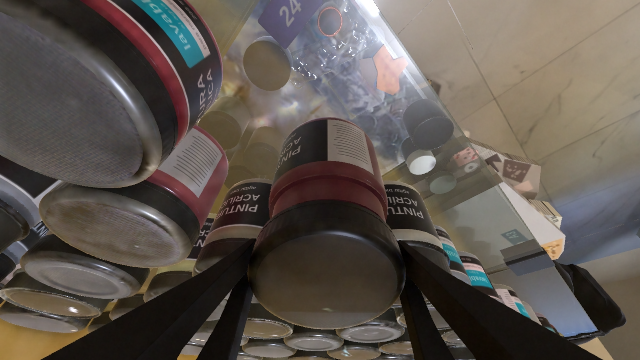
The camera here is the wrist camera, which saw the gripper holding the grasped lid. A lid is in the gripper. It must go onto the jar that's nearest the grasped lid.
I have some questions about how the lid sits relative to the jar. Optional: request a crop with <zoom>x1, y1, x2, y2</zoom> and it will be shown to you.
<zoom>200, 100, 460, 360</zoom>
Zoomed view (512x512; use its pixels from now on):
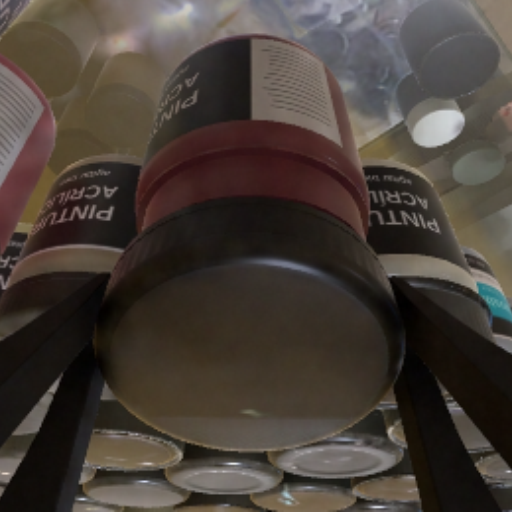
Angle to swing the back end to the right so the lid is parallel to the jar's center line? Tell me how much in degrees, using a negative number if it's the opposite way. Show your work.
Leading end at (248, 314)
10 mm back along its center line: (248, 348)
If it were straight, that would be at (248, 354)
The difference has a component of 0.3 px to the right
At about 4.38 px/mm, that's 0.3 / 4.38 = 0.1 mm
Its back end leans asin(0.1 / 10) = 1° that way, so its leading end points to the left
Answer: -1
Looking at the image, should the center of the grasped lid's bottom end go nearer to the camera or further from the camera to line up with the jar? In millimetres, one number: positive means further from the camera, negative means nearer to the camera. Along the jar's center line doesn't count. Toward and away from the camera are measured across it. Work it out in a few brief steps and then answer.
Leading end at (248, 314), jar at (251, 273)
Gap along the axis ≈ 11.6 mm
Pushed straight on, it lands at (248, 273)
Its miss has a component of 0.7 px further from the camera
Scale that way ≈ 2.13 px/mm
Offset = 0.7 / 2.13 = 0.3 mm
Answer: -0.3
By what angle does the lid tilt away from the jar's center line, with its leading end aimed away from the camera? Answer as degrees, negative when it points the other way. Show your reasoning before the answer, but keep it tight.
If it were straight, the lid would be seen about 62° from end-on
It's seen about 47° from end-on
Its back end leans 62 - 47 = 15° nearer to the camera, so its leading end points further from the camera
Answer: 15
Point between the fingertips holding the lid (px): (248, 292)
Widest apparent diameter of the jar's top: 235 px
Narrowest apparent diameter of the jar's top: 134 px
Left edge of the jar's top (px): (136, 272)
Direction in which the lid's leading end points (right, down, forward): [0.02, -0.47, 0.88]
